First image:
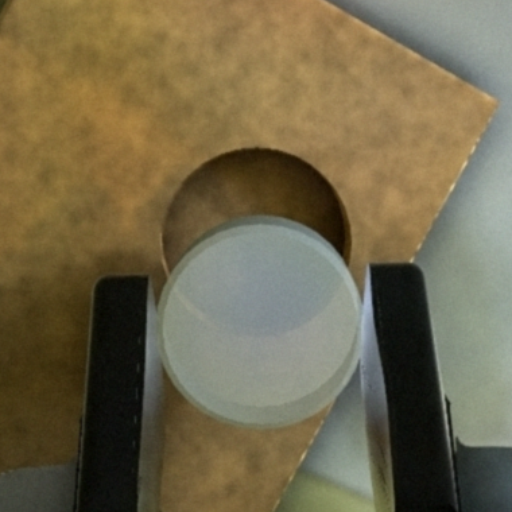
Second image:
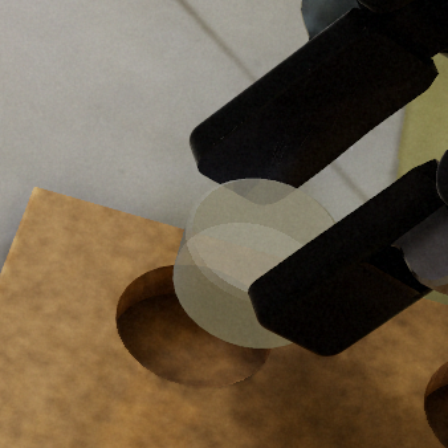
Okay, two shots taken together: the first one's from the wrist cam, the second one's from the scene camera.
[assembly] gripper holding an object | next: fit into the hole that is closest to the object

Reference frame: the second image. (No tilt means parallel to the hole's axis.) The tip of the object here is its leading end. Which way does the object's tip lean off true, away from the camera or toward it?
Away
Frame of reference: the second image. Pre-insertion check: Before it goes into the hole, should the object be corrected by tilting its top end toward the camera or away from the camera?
Its top end should be tilted 3° away from the camera.
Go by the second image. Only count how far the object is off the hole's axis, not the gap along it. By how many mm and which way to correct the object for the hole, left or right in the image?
7.3 mm left
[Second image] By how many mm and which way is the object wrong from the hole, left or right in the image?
7.3 mm right
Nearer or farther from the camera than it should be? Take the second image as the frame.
farther
